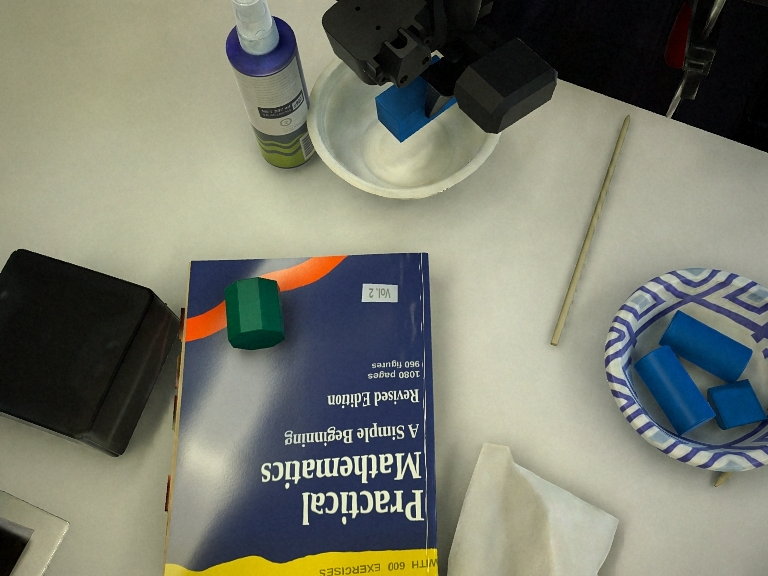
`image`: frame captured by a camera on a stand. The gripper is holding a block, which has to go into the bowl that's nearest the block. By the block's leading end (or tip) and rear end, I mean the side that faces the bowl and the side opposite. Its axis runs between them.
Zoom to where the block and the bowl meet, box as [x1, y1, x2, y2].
[280, 0, 680, 400]
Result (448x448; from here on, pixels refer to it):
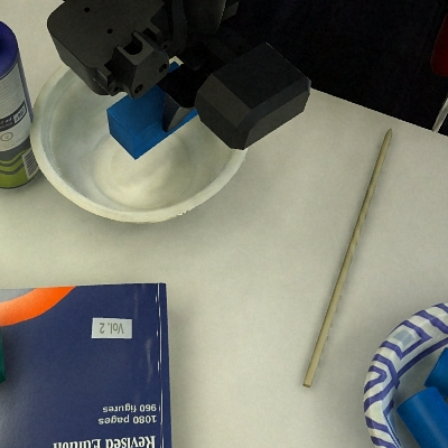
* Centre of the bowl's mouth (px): (139, 123)
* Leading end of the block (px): (155, 122)
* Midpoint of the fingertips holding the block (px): (156, 114)
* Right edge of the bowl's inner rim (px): (239, 118)
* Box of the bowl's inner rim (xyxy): [41, 44, 238, 210]
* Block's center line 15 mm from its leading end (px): (154, 110)
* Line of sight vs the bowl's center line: 34.2°
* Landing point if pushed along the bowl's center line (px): (155, 125)
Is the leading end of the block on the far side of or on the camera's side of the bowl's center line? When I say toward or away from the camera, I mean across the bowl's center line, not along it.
Camera's side
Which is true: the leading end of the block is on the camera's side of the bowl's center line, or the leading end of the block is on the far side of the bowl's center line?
Camera's side
